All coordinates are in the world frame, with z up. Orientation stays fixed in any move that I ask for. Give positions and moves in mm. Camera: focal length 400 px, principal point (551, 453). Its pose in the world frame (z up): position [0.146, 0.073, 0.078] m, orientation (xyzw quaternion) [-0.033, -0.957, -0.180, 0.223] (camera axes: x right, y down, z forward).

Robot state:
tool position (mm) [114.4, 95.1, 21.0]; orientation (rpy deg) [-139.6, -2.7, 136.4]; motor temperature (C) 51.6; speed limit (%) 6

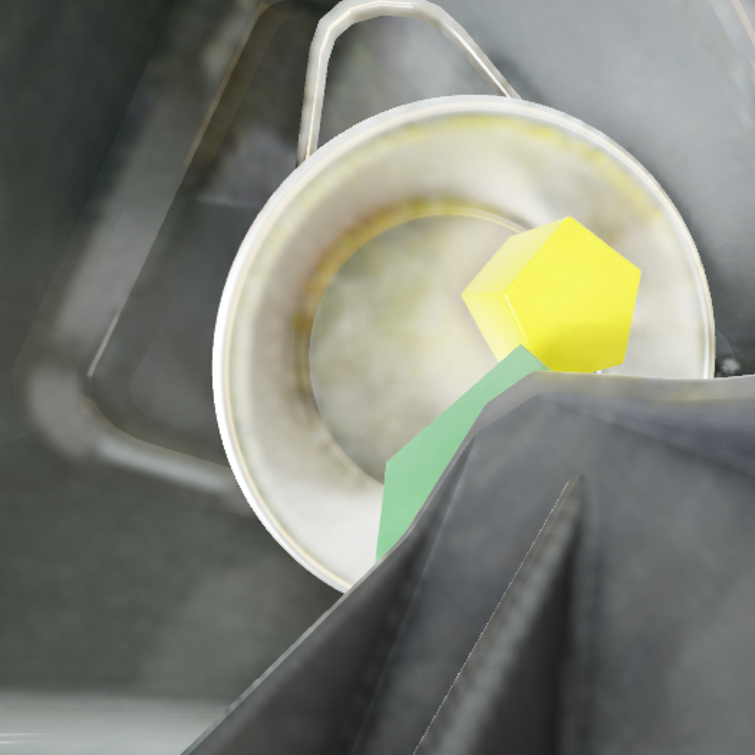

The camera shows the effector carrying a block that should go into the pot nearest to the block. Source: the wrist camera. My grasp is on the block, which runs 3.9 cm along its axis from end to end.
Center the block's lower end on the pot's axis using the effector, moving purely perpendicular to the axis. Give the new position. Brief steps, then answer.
Now at [114.4, 95.1, 21.0]
Move by [-11.3, -5.0, 0.0]
x: 114.4 - 11.3 = 103.1
y: 95.1 - 5.0 = 90.1
z: 21.0 + 0.0 = 21.0
Answer: [103.1, 90.1, 21.0]
